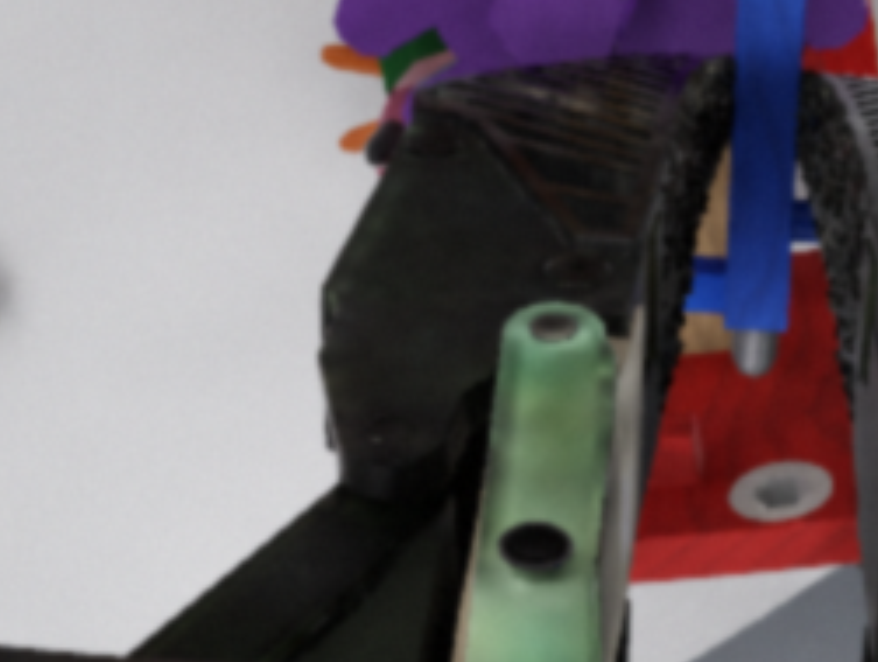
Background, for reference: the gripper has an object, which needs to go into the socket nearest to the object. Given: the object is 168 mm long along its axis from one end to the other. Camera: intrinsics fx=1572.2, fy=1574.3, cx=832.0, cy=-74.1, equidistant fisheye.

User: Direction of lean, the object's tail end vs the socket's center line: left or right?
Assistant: Right

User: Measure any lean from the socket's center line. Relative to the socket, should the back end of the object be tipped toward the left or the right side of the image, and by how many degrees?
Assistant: Toward the left side, 11 degrees

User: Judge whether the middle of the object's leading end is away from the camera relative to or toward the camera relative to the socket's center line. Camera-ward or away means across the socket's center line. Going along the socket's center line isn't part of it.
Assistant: Toward

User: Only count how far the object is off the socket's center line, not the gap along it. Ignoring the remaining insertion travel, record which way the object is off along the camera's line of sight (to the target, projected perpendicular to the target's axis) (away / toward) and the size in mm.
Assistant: Toward, 8.6 mm
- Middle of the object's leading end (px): (753, 369)
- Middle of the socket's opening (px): (781, 492)
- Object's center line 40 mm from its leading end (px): (767, 84)
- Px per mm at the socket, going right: 7.0
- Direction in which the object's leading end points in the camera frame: [-0.06, 0.97, 0.25]
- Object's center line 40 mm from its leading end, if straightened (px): (702, 86)
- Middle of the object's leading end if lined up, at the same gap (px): (752, 338)
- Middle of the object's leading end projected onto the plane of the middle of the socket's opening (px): (783, 526)
